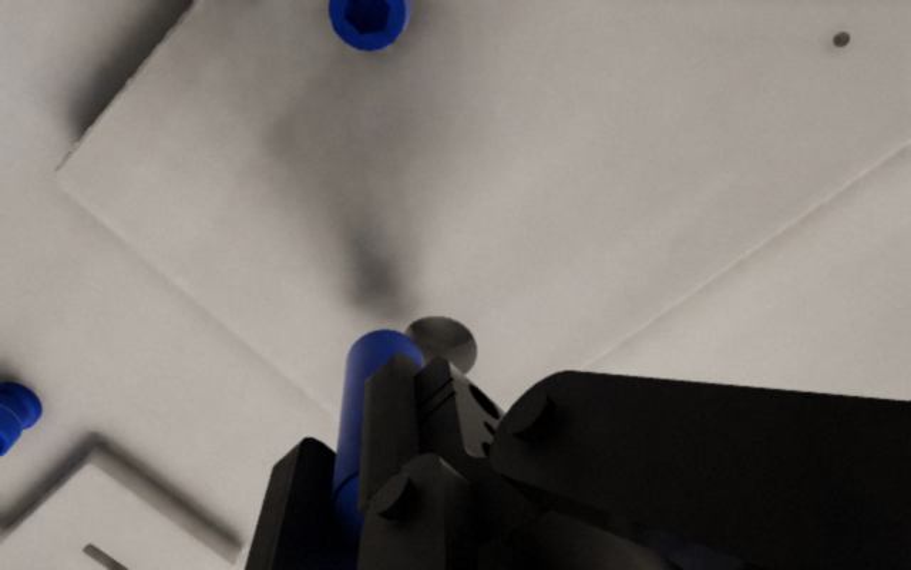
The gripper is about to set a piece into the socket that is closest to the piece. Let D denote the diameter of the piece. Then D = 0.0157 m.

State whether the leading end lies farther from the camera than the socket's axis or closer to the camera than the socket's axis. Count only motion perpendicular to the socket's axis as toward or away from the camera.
closer
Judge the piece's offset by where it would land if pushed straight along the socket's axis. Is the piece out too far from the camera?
No
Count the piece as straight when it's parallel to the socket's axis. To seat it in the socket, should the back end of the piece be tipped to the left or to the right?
left
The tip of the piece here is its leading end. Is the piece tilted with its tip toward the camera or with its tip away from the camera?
It's tilted 10° with its tip away from the camera.
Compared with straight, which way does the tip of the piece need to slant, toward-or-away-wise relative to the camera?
Toward the camera
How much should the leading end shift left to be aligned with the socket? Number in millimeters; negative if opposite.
-10.2
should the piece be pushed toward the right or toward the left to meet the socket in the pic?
toward the right
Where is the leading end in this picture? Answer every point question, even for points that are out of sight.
(384, 364)
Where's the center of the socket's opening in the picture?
(438, 350)
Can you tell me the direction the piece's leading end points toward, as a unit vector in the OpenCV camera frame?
[-0.09, -0.34, 0.94]
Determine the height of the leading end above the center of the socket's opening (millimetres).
11.5 mm
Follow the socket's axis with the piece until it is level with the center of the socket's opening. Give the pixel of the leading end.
(393, 334)
